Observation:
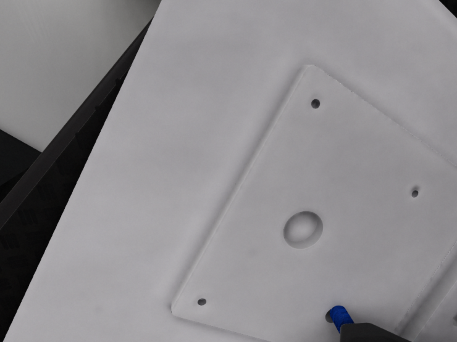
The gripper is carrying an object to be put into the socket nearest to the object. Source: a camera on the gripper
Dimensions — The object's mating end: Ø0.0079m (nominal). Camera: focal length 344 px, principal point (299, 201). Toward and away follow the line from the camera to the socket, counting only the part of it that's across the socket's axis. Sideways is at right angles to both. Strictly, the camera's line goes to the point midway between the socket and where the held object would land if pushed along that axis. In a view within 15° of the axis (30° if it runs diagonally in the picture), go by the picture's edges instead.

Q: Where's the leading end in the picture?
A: (337, 312)
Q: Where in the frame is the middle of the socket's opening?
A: (333, 315)
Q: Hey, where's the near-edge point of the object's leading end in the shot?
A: (334, 306)
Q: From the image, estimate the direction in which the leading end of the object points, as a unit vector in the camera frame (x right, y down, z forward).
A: [-0.22, -0.25, 0.94]
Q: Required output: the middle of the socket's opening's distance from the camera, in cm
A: 17.3 cm
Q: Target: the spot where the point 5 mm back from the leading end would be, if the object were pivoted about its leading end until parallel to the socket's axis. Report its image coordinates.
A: (342, 319)
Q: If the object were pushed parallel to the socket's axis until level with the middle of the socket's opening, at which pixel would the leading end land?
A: (336, 310)
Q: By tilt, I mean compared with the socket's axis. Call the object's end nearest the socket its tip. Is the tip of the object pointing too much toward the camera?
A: No
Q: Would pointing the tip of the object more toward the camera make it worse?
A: No
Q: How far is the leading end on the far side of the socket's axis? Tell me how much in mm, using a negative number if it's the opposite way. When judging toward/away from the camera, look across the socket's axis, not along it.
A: -2.1
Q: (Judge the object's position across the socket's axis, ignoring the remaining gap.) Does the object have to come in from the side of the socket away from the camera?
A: No
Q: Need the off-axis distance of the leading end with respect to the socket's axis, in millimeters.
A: 3.2
